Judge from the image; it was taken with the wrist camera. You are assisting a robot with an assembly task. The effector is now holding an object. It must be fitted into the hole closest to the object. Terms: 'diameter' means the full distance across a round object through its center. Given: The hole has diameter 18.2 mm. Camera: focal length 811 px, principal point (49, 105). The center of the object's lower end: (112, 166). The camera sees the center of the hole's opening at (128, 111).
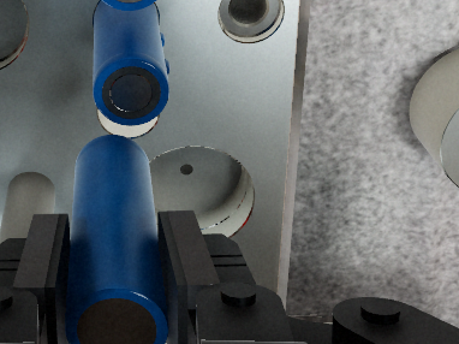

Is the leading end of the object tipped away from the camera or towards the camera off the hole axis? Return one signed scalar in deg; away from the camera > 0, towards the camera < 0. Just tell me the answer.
4.5
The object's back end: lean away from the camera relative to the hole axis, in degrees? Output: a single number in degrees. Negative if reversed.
-4.5
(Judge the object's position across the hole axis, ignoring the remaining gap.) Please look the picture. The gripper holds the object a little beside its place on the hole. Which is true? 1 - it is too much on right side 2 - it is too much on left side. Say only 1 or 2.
2
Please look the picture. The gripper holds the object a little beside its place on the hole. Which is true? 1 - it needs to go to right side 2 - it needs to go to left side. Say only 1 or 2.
1
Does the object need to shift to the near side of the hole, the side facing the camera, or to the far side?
far
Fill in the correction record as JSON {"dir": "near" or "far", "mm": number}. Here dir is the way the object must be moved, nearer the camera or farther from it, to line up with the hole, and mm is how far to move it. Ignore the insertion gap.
{"dir": "far", "mm": 10}
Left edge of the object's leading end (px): (75, 168)
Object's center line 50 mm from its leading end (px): (115, 285)
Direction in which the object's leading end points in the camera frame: [0.06, -0.38, 0.92]
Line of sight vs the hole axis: 27.3°
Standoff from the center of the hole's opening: 0.049 m
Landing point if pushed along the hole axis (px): (109, 81)
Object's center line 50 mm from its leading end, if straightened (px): (116, 302)
